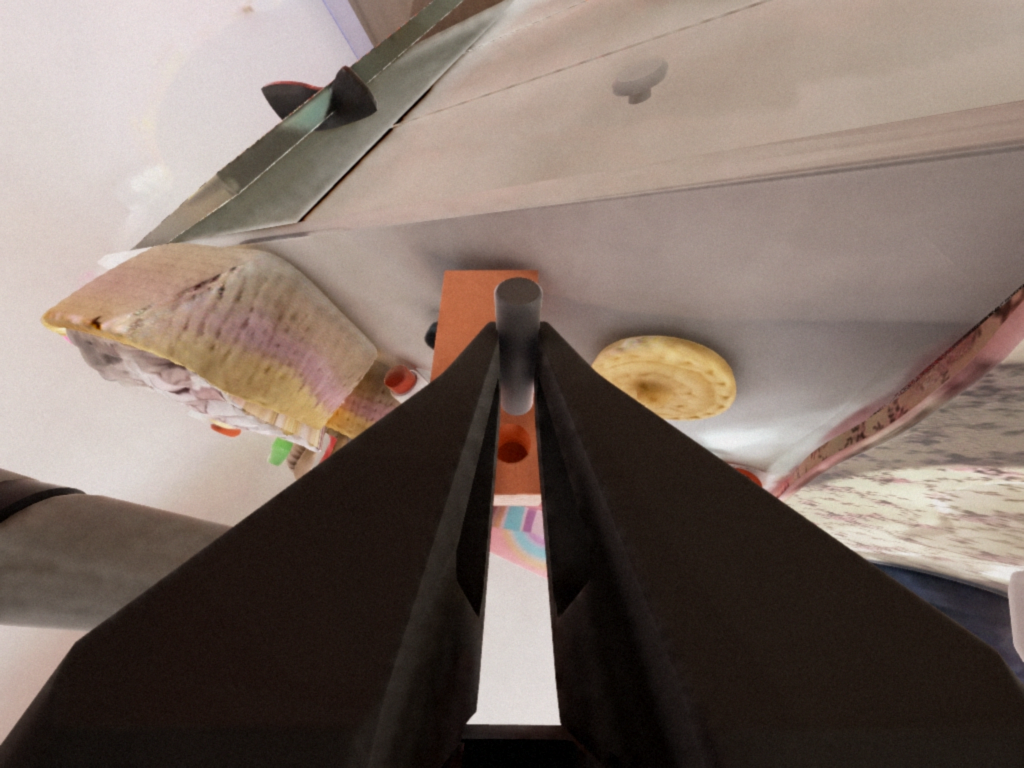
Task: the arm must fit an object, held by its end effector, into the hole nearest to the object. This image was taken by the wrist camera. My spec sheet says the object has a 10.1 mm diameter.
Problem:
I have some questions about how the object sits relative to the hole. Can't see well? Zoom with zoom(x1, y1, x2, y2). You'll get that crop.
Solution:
zoom(430, 280, 630, 480)
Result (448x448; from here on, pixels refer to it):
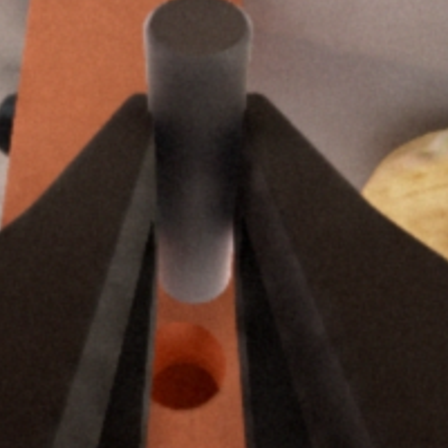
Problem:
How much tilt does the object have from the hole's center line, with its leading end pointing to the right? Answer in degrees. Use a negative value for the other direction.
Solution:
-1
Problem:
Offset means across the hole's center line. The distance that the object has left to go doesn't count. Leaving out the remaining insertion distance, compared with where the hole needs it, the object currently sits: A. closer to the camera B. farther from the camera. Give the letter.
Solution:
B
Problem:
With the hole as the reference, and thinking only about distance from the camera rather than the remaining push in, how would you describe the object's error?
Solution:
Further from the camera than the target
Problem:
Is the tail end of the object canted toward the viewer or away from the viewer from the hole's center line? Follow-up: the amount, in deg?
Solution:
Away, 10 deg
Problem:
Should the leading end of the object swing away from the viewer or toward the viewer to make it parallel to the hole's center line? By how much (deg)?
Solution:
Away, 10 deg
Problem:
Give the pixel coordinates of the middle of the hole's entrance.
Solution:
(181, 364)
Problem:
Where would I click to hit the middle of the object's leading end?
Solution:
(193, 278)
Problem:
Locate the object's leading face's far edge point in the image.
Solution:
(192, 248)
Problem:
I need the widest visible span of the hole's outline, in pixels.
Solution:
90 px
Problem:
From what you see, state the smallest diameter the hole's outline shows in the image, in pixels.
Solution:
88 px
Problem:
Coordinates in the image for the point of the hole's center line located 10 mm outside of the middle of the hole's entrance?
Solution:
(180, 348)
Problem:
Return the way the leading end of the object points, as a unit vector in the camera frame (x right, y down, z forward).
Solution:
[0.00, 0.58, 0.81]
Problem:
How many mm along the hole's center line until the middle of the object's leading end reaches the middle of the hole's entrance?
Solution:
23.9 mm
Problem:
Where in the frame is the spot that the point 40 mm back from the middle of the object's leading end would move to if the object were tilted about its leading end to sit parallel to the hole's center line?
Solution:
(193, 117)
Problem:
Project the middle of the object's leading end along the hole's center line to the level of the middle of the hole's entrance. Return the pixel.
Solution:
(193, 329)
